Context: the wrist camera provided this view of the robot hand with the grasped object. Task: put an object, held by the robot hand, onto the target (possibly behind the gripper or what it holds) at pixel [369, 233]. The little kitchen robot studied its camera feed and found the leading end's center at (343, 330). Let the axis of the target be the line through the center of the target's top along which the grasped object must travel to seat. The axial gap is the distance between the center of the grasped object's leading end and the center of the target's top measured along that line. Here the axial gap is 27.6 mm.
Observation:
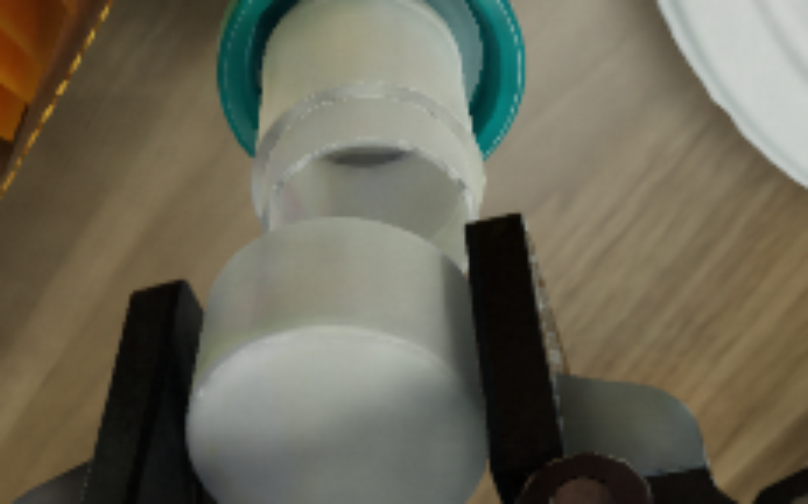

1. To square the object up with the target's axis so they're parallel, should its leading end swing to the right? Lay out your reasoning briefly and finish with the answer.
Leading end at (343, 330)
20 mm back along its center line: (335, 453)
If it were straight, that would be at (343, 449)
The difference has a component of 8.2 px to the left
At about 9.55 px/mm, that's 8.2 / 9.55 = 0.9 mm
Its tail end leans asin(0.9 / 20) = 3° that way, so its leading end points to the right
Final answer: no
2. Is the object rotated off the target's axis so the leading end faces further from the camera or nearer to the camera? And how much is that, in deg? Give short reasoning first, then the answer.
Leading end at (343, 330)
20 mm back along its center line: (335, 453)
If it were straight, that would be at (343, 449)
The difference has a component of 3.9 px further from the camera
At about 7.17 px/mm, that's 3.9 / 7.17 = 0.5 mm
Its tail end leans asin(0.5 / 20) = 1° that way, so its leading end points nearer to the camera
Final answer: nearer, 1°
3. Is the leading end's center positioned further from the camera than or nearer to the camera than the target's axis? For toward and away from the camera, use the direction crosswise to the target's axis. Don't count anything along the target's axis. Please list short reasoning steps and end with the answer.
Leading end at (343, 330), target at (369, 233)
Gap along the axis ≈ 27.6 mm
Pushed straight on, it lands at (342, 201)
Its miss has a component of 33.0 px nearer to the camera
Scale that way ≈ 6.21 px/mm
Offset = 33.0 / 6.21 = 5.3 mm
Final answer: nearer
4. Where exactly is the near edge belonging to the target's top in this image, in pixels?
(368, 138)
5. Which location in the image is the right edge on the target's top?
(480, 231)
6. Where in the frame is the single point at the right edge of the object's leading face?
(484, 332)
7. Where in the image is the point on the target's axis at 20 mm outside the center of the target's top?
(372, 325)
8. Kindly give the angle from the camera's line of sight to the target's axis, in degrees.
34°
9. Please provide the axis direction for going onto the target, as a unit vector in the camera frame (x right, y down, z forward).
[0.02, -0.50, 0.86]
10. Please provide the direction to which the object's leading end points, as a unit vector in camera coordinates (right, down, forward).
[0.07, -0.53, 0.85]
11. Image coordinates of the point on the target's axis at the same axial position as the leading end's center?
(373, 365)
